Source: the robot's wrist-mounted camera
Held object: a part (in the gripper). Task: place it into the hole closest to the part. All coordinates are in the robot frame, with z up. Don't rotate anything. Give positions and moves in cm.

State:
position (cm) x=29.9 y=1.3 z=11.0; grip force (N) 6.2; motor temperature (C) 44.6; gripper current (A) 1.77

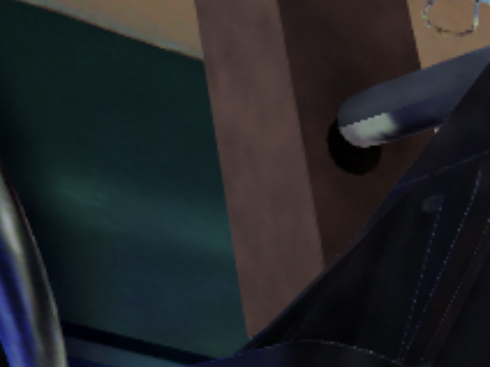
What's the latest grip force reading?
6.2 N
